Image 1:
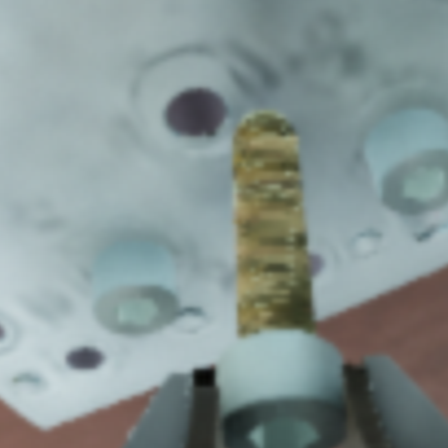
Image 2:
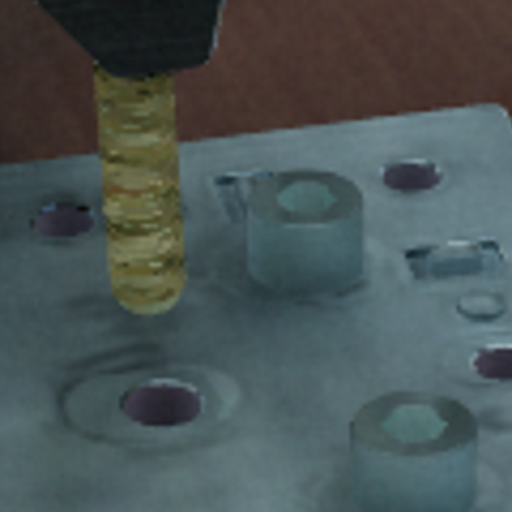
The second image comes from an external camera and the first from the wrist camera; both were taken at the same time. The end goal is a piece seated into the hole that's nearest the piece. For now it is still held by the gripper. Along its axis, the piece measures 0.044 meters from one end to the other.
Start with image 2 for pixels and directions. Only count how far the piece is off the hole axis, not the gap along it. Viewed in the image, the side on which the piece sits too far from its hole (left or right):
Left
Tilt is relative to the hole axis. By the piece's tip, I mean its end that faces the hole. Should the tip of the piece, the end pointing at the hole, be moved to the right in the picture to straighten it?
No
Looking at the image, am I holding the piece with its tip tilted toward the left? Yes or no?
No
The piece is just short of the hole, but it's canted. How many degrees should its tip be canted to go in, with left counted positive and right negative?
+2°
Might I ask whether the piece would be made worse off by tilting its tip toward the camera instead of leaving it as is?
No
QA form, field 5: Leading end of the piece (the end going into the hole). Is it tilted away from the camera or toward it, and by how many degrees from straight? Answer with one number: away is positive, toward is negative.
6°
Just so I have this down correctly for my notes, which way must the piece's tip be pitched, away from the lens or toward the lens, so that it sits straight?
Toward
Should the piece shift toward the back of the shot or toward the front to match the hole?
Toward the front
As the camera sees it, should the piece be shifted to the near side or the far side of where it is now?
the near side
